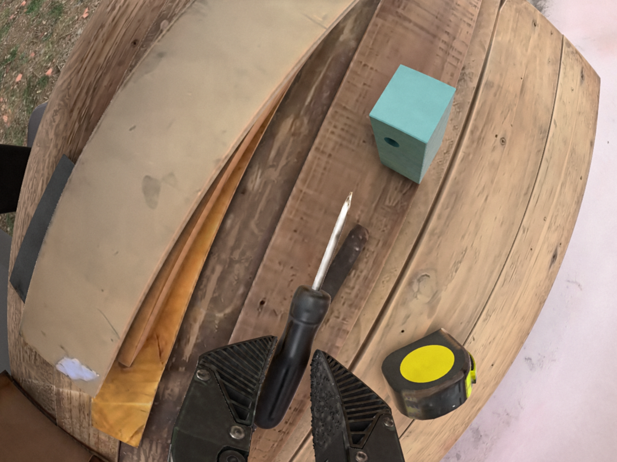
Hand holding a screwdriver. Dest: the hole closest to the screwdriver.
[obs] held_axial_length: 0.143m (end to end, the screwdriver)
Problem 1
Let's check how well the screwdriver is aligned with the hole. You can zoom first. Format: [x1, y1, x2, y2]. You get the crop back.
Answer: [250, 80, 430, 260]
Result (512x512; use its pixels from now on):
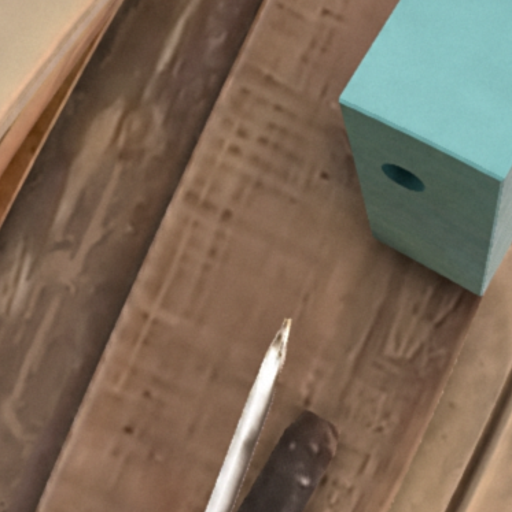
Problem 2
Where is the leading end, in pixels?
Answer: (288, 318)
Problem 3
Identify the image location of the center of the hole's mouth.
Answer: (403, 177)
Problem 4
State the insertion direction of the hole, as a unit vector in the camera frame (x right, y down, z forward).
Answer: [0.52, -0.85, -0.07]
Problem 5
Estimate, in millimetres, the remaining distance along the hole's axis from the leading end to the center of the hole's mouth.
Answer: 34.0 mm
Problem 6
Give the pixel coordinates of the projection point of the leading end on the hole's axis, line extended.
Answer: (310, 333)
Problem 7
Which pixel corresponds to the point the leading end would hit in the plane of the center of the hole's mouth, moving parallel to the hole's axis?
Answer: (383, 161)
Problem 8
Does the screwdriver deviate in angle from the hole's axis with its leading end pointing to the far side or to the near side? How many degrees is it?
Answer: Far side, 3 deg
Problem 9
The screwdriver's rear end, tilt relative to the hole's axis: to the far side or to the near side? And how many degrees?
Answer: Near side, 3 deg
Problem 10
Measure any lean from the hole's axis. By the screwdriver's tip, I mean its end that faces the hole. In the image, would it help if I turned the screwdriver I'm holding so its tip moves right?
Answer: Yes
